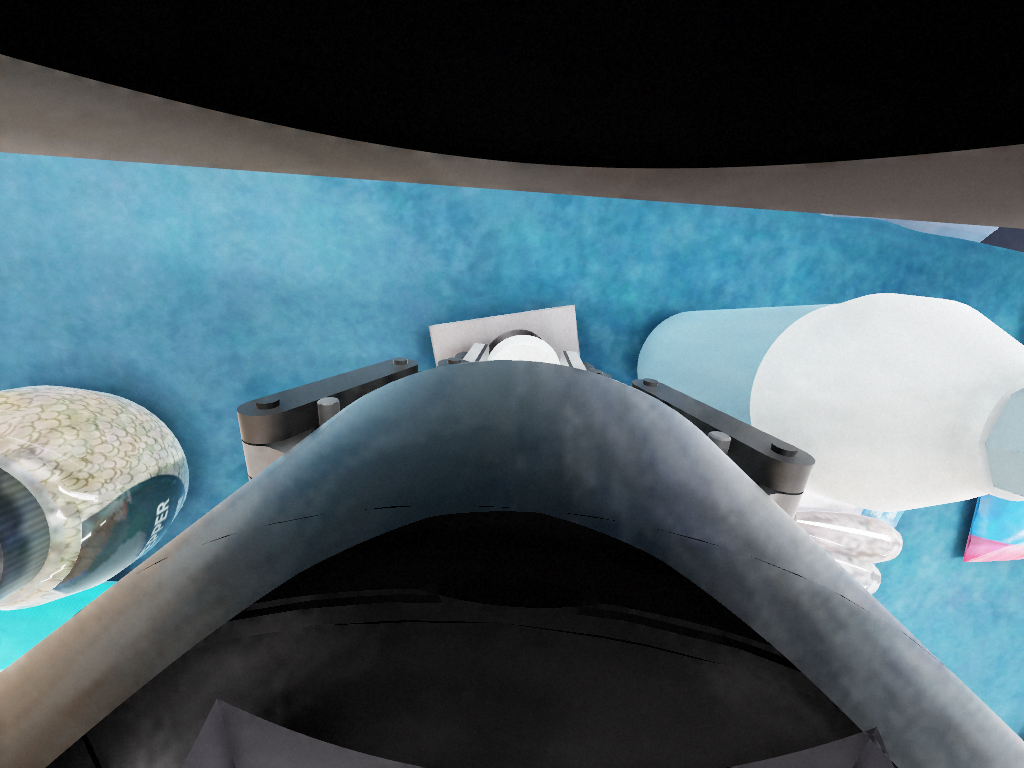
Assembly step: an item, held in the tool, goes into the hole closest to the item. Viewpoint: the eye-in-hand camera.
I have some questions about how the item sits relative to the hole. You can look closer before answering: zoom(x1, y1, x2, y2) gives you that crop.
zoom(440, 320, 580, 460)
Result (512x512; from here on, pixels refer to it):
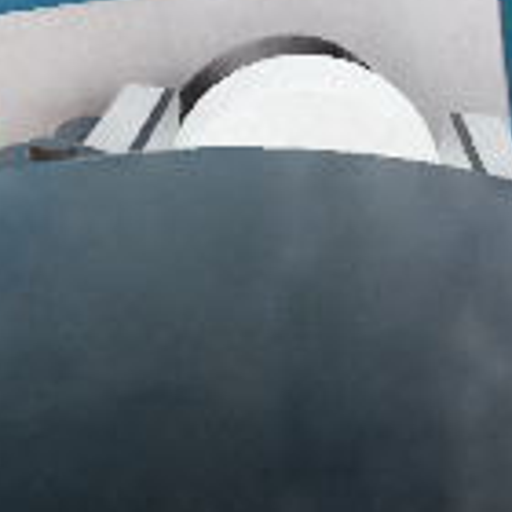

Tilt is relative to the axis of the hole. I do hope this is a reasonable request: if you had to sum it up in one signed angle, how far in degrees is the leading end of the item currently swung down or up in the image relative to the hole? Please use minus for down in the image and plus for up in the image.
+8°

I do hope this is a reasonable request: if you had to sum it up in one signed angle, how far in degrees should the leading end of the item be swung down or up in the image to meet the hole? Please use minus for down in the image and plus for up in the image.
-8°
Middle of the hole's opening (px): (291, 173)
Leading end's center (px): (303, 190)
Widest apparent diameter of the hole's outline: 275 px
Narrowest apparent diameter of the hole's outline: 268 px
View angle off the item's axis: 17°
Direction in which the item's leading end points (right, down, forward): [0.03, -0.32, 0.95]

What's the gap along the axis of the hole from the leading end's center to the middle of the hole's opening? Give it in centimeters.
Can't tell exactly when looking along the axis: probably 0.20 to 2.10 cm. A look from the side would settle it.
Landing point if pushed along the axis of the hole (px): (290, 177)
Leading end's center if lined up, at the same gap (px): (303, 186)
